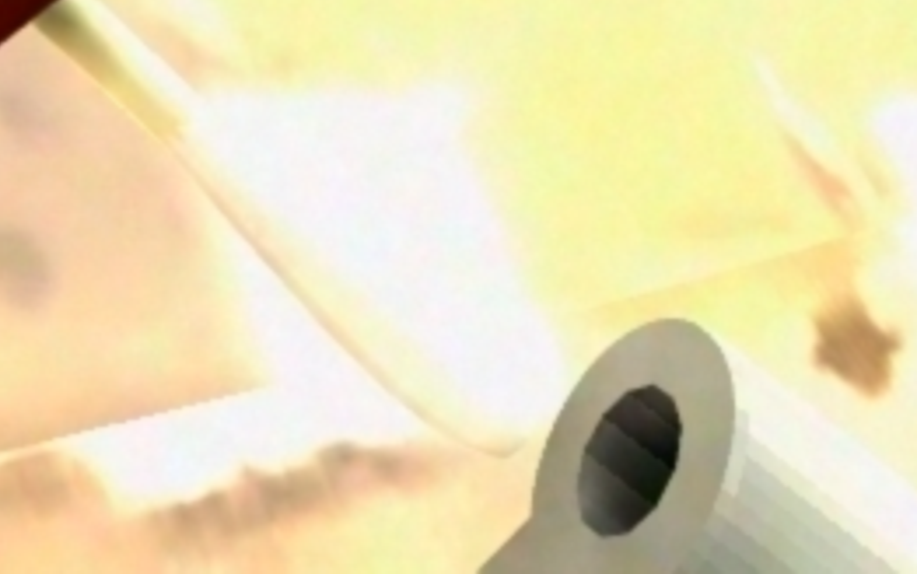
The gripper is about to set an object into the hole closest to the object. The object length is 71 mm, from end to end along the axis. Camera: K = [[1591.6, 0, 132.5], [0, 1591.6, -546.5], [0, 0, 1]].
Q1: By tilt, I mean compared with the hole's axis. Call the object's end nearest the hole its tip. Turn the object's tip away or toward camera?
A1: toward
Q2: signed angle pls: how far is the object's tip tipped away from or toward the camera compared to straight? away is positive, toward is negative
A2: +15°
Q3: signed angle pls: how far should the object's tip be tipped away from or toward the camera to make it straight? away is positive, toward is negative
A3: -15°
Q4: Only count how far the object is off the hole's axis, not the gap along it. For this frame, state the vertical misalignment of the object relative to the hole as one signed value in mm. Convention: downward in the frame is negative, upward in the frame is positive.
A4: -1.9 mm
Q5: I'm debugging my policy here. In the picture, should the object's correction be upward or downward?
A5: Upward
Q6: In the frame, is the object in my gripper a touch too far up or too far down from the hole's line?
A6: down
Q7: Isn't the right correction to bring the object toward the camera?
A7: Yes
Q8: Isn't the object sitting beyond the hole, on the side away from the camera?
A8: Yes
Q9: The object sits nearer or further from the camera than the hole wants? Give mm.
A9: Further, 2.1 mm.
